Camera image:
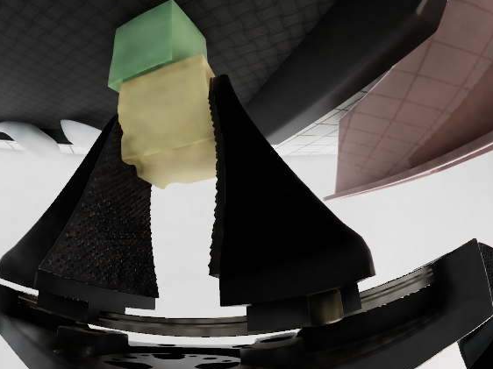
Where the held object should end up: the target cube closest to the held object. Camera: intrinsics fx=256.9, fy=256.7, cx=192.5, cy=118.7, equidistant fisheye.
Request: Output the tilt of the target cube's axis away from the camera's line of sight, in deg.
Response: 61

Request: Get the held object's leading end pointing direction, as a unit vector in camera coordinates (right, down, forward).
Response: [-0.09, -0.84, 0.54]

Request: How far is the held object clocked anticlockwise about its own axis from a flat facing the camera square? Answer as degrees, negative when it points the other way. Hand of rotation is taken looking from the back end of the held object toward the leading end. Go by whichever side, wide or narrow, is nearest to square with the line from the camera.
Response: 22

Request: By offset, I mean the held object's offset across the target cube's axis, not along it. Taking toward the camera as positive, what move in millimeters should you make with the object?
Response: -6.8 mm

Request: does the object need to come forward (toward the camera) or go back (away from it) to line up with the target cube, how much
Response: back, 6.8 mm

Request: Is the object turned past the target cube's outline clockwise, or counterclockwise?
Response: clockwise

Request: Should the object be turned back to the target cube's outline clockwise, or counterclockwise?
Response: counterclockwise

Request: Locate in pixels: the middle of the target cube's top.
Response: [160, 91]

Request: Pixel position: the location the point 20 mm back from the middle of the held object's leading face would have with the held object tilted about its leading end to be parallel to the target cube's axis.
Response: [179, 137]

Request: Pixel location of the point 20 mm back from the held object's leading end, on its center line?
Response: [180, 133]

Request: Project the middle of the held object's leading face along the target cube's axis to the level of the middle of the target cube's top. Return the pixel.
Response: [177, 83]

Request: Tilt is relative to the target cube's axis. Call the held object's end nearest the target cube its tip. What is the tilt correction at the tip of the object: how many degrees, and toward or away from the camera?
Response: 10° toward the camera

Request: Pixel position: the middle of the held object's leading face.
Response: [177, 91]
